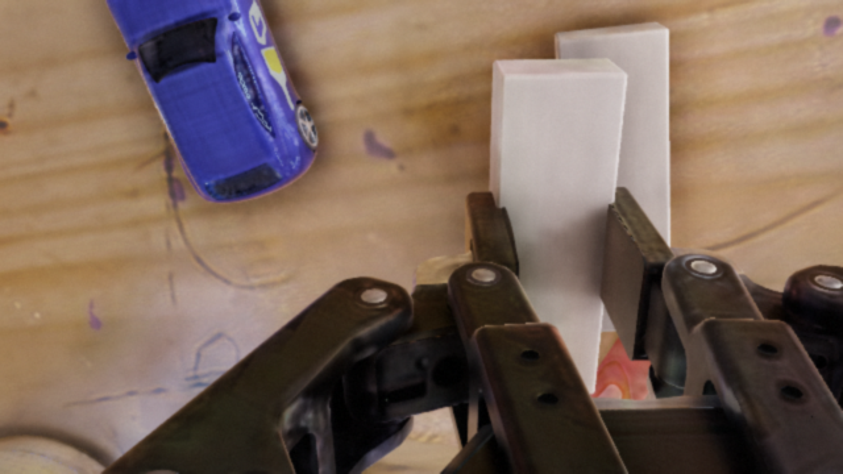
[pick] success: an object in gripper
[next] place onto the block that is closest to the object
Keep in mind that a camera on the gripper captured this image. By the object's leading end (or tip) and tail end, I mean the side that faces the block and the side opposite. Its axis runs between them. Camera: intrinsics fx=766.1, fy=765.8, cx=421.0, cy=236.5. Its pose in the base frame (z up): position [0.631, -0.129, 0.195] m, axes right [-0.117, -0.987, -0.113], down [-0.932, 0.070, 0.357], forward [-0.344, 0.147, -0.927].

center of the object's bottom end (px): x=540, y=223
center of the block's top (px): x=617, y=193
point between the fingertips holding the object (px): x=543, y=227
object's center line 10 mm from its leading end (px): x=548, y=241
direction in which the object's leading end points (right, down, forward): [-0.03, -0.41, 0.91]
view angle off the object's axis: 26°
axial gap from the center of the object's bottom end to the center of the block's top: 0.0128 m
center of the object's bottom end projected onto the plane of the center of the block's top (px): x=539, y=205
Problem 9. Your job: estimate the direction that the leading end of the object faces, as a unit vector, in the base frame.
[0.08, 0.14, -0.99]
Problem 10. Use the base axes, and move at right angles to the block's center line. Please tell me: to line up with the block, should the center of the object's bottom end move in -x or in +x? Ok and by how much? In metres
+x, 0.0016 m
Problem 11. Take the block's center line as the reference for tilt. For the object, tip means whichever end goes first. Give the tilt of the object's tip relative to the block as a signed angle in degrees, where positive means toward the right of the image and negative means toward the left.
-7°
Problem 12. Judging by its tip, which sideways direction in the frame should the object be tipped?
Right
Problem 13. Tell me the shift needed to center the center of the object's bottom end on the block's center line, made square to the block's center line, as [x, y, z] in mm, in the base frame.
[1.6, -18.7, 0.0]
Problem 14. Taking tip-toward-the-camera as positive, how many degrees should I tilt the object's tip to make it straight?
-6 degrees
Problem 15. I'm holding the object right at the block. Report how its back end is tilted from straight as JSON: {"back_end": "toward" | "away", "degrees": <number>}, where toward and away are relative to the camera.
{"back_end": "away", "degrees": 6}
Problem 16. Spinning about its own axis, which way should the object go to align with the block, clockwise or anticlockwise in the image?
It should go anticlockwise.
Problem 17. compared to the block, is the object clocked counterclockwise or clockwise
clockwise
